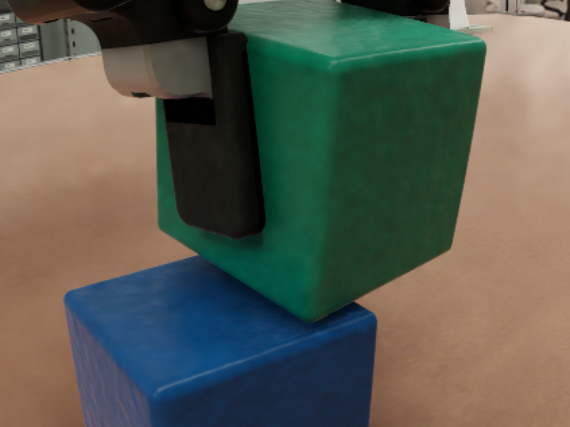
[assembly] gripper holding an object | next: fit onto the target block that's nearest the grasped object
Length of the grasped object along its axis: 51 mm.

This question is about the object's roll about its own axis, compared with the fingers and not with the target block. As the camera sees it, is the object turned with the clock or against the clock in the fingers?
against

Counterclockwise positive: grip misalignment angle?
+2.5°

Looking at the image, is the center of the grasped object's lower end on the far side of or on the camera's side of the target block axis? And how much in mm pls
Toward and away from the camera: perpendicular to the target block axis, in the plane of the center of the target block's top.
far side, 20.3 mm

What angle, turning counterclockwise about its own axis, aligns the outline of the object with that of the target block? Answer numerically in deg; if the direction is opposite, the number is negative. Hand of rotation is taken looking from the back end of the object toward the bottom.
-9.9

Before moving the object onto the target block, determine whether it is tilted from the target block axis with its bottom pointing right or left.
left

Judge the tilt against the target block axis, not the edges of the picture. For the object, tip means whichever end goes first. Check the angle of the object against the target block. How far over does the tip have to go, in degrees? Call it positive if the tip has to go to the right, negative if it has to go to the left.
+4.4°

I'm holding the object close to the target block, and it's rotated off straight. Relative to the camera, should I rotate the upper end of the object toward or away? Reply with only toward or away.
away
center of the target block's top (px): (211, 300)
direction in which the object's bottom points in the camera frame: [-0.01, 0.83, 0.56]
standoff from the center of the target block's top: 4.2 mm
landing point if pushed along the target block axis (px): (305, 258)
